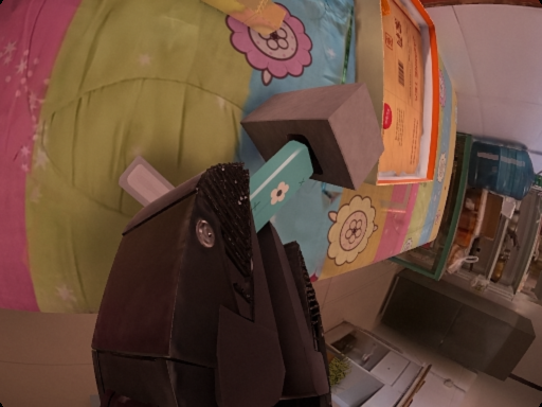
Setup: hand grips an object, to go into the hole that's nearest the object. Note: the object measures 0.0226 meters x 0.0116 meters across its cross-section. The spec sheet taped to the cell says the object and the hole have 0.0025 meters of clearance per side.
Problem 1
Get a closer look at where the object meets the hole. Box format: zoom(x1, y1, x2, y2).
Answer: zoom(230, 110, 340, 220)
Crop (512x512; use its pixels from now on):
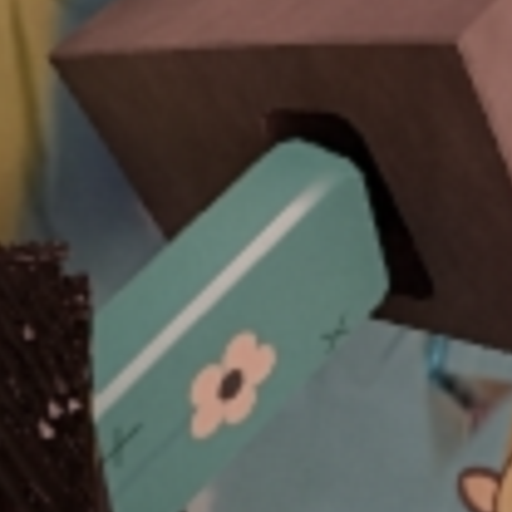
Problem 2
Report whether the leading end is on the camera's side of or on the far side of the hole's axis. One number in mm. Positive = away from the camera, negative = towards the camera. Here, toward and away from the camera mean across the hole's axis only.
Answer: 0
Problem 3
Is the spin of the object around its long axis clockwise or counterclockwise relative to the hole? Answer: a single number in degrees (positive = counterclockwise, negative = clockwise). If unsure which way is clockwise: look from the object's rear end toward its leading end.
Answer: -16.3
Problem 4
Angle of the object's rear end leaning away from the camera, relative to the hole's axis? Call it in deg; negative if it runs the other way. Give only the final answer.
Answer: 2.3
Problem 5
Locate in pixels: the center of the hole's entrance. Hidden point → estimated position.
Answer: [348, 206]
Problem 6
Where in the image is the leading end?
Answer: [346, 210]
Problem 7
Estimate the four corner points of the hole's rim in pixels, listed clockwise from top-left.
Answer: [249, 108], [351, 112], [443, 305], [346, 283]
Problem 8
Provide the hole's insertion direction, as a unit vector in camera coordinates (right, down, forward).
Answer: [0.65, -0.71, 0.27]
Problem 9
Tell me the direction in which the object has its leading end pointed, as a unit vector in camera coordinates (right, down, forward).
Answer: [0.68, -0.70, 0.23]
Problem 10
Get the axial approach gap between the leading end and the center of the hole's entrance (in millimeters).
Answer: 1 mm
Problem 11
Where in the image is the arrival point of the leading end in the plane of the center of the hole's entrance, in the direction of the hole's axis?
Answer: [348, 208]
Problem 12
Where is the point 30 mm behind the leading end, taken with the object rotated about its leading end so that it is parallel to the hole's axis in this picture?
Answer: [175, 391]
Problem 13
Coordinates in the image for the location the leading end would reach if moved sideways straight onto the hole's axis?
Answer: [345, 209]
